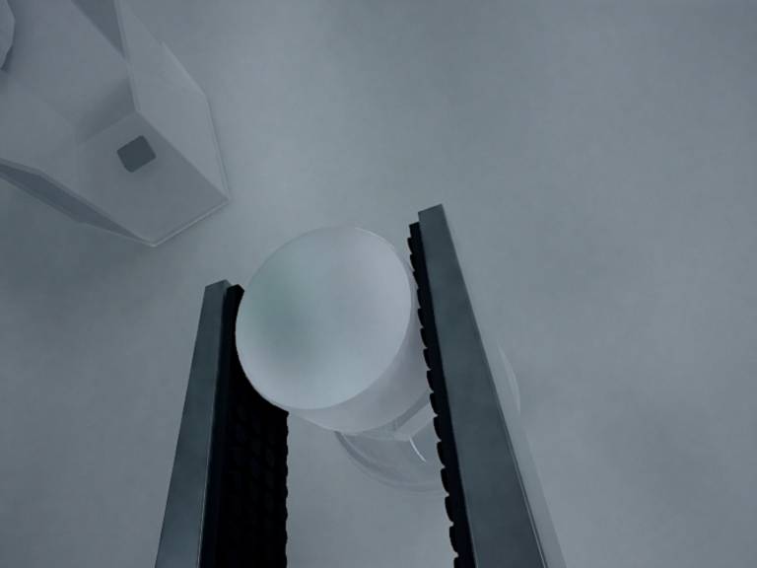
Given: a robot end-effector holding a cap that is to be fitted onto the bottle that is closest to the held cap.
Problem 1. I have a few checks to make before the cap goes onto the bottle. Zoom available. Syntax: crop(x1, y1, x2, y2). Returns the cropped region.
crop(250, 230, 530, 510)
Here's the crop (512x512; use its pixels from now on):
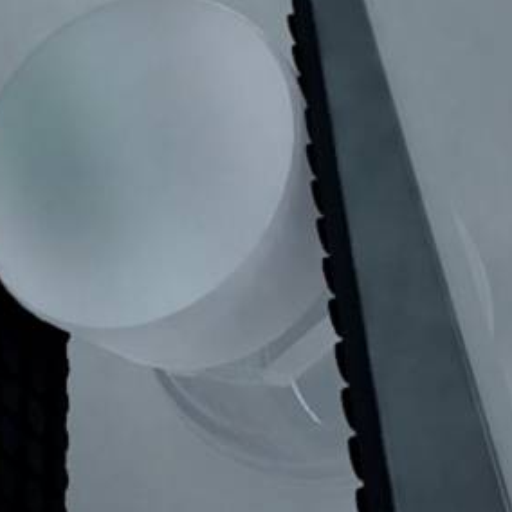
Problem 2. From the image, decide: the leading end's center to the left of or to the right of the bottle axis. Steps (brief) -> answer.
Leading end at x=202, y=212, bottle at x=228, y=256
Gap along the axis ≈ 5.3 mm
Pushed straight on, it lands at x=212, y=220
Its miss has a component of 16.9 px to the left
Scale that way ≈ 9.2 px/mm
Offset = 16.9 / 9.2 = 1.8 mm
Final answer: left
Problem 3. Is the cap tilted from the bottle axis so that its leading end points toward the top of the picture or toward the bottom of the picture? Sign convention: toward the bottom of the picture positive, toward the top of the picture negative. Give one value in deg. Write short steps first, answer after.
Leading end at x=202, y=212
10 mm back along its center line: x=163, y=181
If it were straight, that would be at x=183, y=196
The difference has a component of 15.5 px toward the top of the picture
At about 10.25 px/mm, that's 15.5 / 10.25 = 1.5 mm
Its back end leans asin(1.5 / 10) = 9° that way, so its leading end points toward the bottom of the picture
Final answer: 9
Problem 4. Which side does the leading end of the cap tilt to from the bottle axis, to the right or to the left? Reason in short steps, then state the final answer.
Leading end at x=202, y=212
10 mm back along its center line: x=163, y=181
If it were straight, that would be at x=183, y=196
The difference has a component of 20.3 px to the left
At about 10.17 px/mm, that's 20.3 / 10.17 = 2.0 mm
Its back end leans asin(2.0 / 10) = 12° that way, so its leading end points to the right
Final answer: right
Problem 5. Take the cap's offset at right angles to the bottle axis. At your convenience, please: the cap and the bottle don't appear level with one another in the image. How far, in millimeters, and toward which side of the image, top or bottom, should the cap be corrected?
Toward the bottom, 3.9 mm
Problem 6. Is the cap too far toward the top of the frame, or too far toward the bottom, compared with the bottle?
Too far toward the top
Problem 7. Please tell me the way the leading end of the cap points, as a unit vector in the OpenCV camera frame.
[0.35, 0.38, 0.86]
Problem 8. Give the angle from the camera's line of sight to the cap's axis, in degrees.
29
